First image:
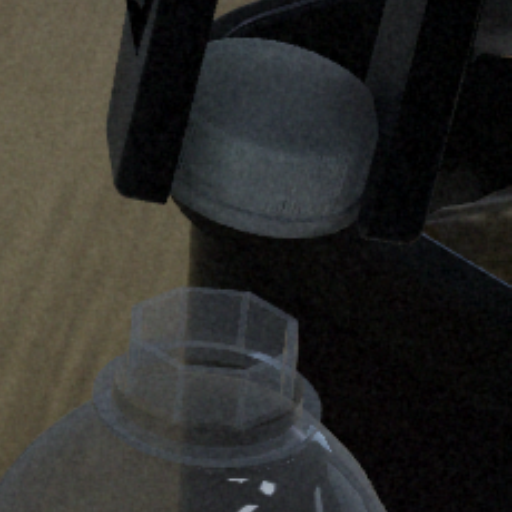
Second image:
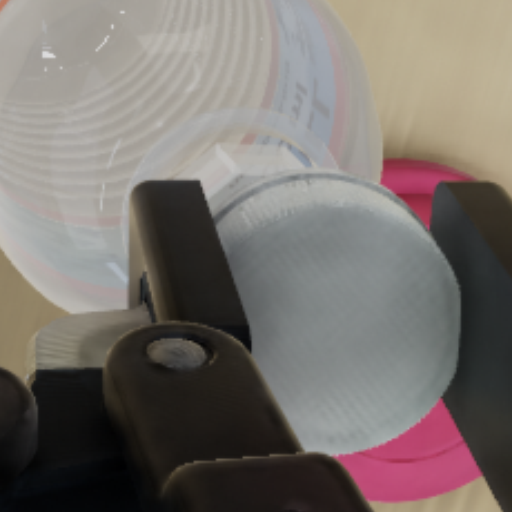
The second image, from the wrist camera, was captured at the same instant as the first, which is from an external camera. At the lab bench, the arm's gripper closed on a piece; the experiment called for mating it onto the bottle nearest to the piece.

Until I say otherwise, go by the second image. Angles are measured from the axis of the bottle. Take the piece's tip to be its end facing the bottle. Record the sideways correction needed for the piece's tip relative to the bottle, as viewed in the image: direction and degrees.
Left, 8°
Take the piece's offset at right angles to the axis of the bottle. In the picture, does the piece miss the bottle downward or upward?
It misses upward in the picture.
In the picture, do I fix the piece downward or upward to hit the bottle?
Fix it downward in the picture.
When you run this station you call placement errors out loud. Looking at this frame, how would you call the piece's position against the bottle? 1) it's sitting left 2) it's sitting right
1
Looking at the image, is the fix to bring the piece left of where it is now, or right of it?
The fix is to bring it right.
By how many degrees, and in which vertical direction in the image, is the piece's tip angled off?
5° down
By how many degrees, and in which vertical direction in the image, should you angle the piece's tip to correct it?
5° up
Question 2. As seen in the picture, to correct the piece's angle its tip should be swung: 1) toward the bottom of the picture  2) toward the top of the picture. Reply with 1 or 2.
2
